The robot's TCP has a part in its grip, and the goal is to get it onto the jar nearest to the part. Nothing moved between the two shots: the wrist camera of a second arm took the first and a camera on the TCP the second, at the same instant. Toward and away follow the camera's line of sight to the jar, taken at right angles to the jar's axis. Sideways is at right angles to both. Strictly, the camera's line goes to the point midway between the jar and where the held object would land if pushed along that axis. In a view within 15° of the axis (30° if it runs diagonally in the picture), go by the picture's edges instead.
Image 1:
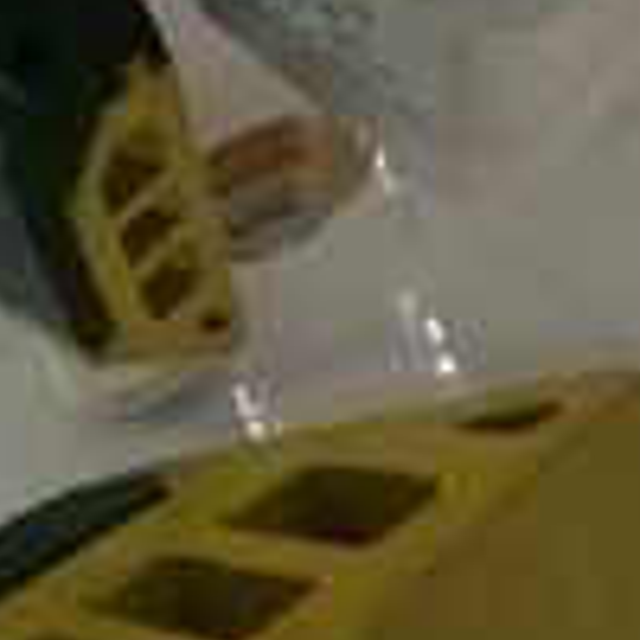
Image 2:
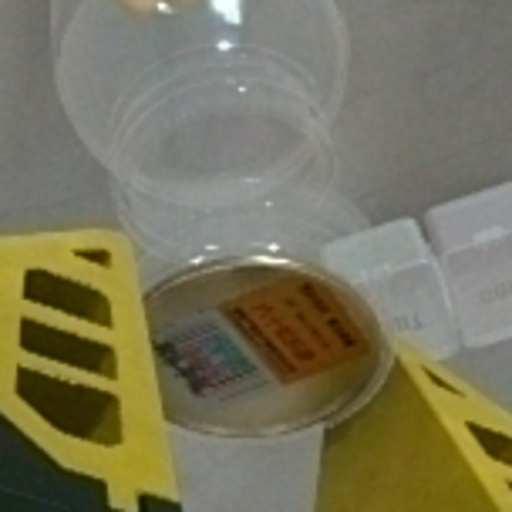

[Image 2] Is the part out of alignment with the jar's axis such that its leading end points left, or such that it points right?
right
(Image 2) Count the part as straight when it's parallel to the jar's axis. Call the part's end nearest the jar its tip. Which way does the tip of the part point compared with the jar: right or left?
Right
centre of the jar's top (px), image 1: [328, 342]
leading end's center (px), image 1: [303, 259]
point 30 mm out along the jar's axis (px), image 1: [262, 180]
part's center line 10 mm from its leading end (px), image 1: [279, 207]
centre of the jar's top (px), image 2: [229, 192]
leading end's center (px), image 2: [245, 275]
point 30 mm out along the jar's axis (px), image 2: [260, 343]
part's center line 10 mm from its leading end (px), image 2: [248, 328]
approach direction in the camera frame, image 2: [-0.13, -0.64, 0.76]
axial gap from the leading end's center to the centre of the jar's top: 15.8 mm
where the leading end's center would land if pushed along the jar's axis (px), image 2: [230, 201]
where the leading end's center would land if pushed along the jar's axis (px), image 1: [337, 341]
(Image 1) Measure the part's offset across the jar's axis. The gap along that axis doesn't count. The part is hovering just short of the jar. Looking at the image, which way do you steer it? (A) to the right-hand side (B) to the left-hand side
B
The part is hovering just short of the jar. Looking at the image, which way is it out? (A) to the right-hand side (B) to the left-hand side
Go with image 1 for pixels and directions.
A
